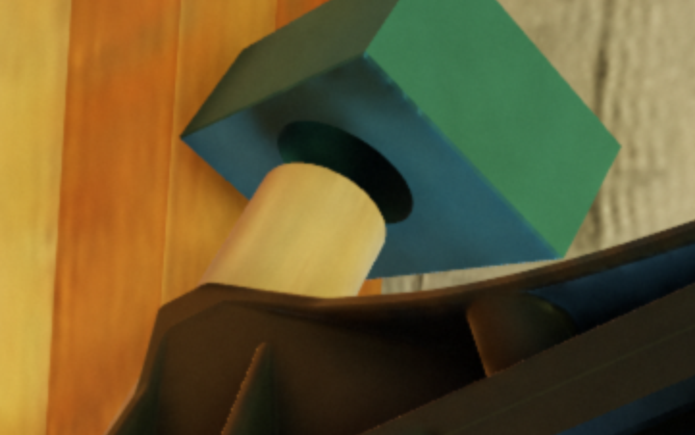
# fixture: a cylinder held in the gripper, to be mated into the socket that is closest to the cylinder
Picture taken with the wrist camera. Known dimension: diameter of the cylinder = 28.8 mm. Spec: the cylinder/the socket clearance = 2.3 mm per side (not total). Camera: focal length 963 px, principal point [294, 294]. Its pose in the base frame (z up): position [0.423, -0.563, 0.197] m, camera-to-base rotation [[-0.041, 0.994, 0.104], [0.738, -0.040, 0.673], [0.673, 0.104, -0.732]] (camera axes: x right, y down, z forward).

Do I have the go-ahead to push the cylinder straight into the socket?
No. Tilt the cylinder's rear end 2° to the left and 10° further from the camera, pivoting on its leading end. Then guide it straight in.
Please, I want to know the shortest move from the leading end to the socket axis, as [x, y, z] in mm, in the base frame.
[-0.2, -0.3, -0.5]
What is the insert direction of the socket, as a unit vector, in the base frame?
[-0.78, 0.63, 0.00]
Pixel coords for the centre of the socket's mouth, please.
[343, 174]
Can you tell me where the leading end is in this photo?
[324, 210]
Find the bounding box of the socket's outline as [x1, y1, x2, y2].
[277, 120, 413, 224]
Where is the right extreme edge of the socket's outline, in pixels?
[408, 216]
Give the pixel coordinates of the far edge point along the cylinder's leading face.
[304, 242]
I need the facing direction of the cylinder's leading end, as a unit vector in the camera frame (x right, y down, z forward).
[0.42, -0.76, 0.50]
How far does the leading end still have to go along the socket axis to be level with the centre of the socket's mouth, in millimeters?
9.9 mm
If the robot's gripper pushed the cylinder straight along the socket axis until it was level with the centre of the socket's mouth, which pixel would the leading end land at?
[346, 175]
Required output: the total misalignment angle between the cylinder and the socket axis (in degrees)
10
